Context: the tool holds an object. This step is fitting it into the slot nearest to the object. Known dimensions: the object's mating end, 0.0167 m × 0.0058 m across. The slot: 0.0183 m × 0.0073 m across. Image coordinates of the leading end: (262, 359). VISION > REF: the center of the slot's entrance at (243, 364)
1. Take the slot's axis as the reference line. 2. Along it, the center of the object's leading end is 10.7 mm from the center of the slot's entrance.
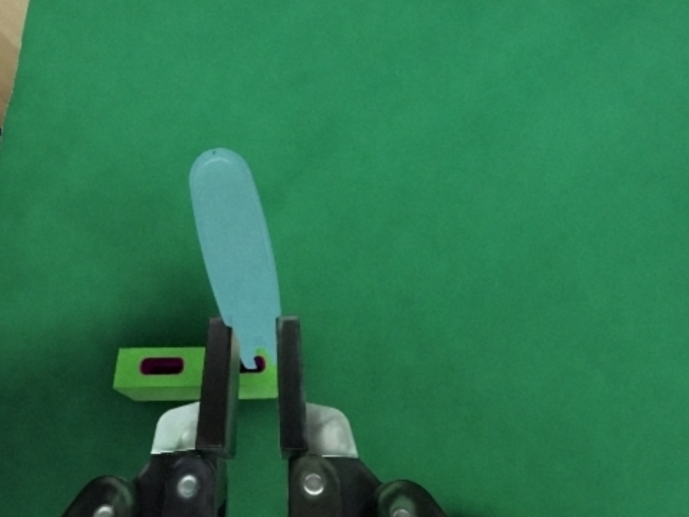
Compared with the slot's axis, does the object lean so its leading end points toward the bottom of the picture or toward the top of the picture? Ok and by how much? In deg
1 degree up
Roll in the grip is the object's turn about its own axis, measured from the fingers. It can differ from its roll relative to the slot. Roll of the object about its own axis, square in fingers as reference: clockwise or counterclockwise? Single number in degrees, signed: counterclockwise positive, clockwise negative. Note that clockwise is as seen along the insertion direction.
12
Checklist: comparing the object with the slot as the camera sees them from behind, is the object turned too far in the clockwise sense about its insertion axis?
No
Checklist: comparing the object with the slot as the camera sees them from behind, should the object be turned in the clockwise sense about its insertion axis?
Yes
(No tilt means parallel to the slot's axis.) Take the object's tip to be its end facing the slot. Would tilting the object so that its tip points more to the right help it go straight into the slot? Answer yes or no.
no
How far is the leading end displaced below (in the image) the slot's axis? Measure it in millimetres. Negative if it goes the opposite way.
0.7
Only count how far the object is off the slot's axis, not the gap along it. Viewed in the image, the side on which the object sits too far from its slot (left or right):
Right
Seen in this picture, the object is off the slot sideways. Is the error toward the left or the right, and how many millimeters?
Toward the right, 8.4 mm
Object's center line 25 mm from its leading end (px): (258, 342)
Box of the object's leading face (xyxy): [243, 350, 281, 369]
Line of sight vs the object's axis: 15 degrees
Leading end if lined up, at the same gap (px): (243, 358)
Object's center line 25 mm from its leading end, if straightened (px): (264, 341)
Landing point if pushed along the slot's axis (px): (261, 366)
